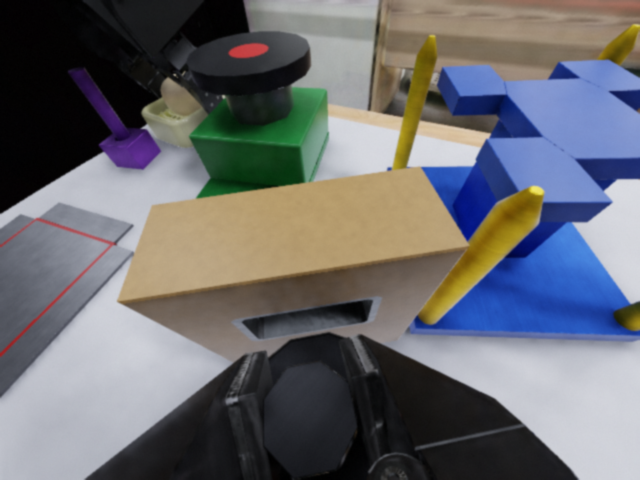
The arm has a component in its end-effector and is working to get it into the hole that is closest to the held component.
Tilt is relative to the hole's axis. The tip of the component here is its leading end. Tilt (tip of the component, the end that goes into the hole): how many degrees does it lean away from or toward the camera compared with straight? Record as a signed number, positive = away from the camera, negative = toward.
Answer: 6.0°
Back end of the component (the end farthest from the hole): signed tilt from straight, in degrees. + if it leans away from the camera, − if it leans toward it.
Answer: -6.0°
